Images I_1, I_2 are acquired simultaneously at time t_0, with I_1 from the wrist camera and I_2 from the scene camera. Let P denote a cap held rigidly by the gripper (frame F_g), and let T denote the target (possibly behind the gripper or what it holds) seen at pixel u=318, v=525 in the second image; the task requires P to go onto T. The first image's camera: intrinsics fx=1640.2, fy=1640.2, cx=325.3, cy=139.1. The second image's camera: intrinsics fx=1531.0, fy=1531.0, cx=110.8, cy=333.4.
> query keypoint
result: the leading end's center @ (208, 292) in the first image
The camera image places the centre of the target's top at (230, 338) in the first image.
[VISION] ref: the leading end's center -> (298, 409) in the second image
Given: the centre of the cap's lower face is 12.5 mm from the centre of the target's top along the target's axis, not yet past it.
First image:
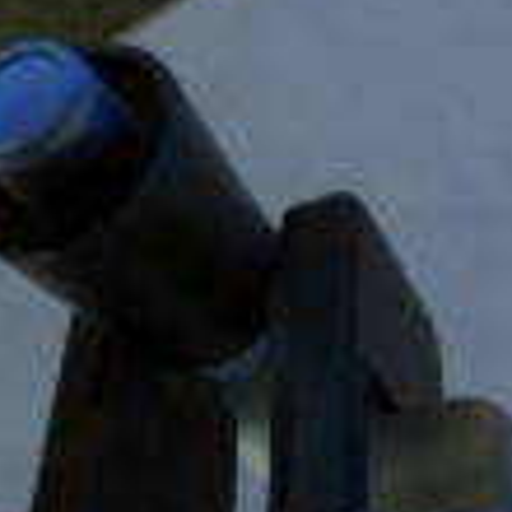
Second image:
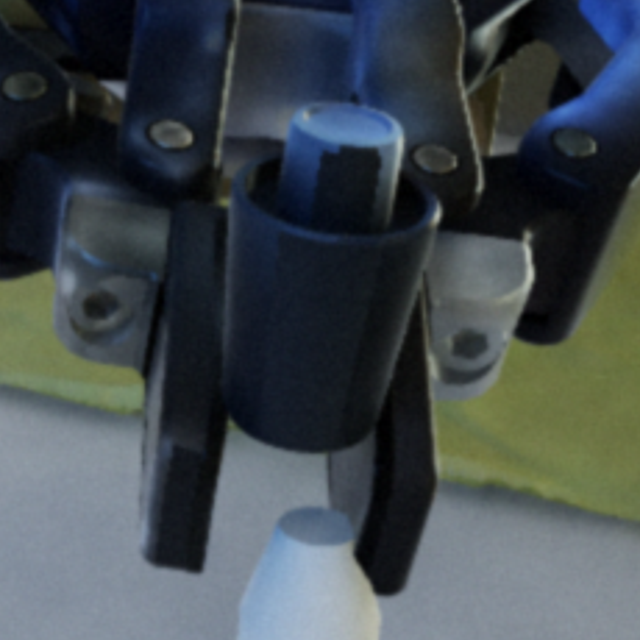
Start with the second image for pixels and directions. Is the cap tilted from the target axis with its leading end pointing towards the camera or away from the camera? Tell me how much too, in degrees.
Away, 8°
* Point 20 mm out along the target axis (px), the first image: (139, 260)
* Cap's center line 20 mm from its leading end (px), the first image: (90, 171)
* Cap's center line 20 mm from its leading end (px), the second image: (329, 228)
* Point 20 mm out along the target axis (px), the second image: (335, 343)
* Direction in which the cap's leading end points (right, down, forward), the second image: [-0.08, 0.85, 0.51]
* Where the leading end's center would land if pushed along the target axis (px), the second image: (289, 520)
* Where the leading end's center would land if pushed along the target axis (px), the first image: (260, 338)
